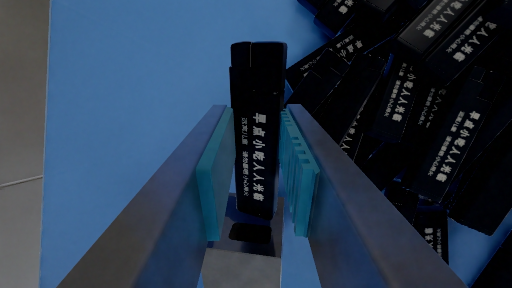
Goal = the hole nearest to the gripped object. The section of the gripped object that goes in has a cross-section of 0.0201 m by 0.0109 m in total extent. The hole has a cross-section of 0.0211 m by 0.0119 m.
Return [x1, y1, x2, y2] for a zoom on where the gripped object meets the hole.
[150, 28, 410, 288]
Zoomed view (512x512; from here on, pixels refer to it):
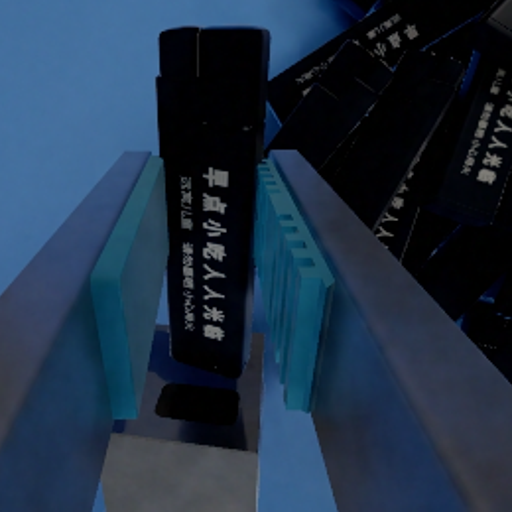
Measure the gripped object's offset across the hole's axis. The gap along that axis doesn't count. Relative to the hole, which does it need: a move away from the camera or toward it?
toward
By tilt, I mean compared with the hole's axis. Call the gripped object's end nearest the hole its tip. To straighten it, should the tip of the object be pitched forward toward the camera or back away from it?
The tip should be pitched forward toward the camera.
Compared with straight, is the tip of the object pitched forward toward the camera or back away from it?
The tip is pitched back away from the camera.
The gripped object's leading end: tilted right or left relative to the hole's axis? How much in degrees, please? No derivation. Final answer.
left, 1°
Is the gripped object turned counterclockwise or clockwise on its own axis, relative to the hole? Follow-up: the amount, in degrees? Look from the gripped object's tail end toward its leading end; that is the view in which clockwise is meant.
clockwise, 13°
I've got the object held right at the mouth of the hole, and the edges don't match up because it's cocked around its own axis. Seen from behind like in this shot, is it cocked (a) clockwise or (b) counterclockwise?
a
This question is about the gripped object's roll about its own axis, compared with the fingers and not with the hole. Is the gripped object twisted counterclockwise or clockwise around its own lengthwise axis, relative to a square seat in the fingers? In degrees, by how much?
clockwise, 23°
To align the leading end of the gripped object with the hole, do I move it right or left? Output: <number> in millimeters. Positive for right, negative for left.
-3.5
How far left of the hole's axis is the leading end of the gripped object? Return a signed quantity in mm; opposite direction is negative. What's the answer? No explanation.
-3.5
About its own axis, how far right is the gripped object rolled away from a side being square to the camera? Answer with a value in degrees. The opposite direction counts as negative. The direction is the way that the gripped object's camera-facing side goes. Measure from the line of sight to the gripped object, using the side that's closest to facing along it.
-22
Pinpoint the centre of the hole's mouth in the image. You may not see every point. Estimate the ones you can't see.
[197, 402]
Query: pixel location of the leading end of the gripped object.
[210, 356]
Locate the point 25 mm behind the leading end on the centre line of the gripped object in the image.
[210, 278]
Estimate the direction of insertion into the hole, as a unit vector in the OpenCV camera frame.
[0.01, 0.94, 0.35]
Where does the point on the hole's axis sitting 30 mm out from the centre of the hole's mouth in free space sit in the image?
[194, 302]
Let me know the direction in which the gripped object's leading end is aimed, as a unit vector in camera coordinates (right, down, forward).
[0.00, 0.90, 0.44]
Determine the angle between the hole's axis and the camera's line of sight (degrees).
45°
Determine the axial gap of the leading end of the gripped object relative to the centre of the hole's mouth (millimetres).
9.3 mm
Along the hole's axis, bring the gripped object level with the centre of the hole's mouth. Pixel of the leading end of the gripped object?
[210, 384]
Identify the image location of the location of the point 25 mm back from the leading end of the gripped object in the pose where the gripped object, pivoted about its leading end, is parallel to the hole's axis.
[208, 273]
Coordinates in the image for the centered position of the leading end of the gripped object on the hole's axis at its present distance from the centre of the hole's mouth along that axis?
[196, 373]
